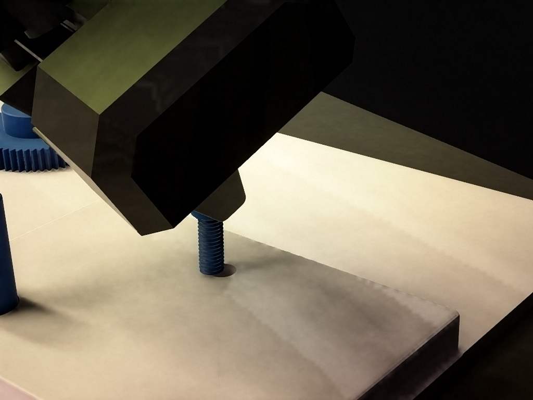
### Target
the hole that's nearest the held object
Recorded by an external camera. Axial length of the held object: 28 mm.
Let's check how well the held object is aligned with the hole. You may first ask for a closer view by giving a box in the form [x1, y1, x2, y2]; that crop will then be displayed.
[170, 190, 270, 290]
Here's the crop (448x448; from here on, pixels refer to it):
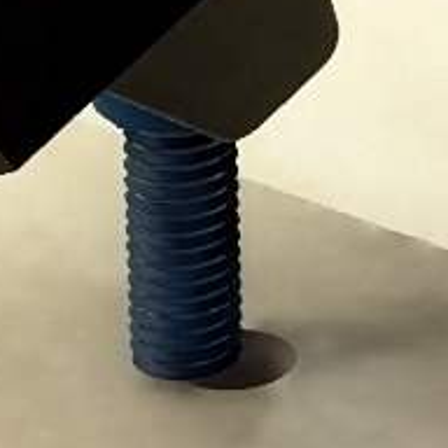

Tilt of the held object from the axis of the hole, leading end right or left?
left

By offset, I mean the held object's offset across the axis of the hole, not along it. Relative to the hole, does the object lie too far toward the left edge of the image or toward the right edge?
It lies too far toward the left edge.

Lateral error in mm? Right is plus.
-3 mm

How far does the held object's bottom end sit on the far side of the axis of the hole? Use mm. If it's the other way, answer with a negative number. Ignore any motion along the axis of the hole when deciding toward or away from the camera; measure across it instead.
0

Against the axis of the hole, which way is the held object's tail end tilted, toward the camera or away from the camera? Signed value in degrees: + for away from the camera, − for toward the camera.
1

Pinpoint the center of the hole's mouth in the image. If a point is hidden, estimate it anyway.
(233, 358)

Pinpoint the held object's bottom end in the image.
(186, 354)

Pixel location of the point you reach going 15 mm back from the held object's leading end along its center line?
(181, 166)

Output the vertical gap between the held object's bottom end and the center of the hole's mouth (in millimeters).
1 mm

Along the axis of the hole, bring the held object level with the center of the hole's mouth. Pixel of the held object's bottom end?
(187, 363)
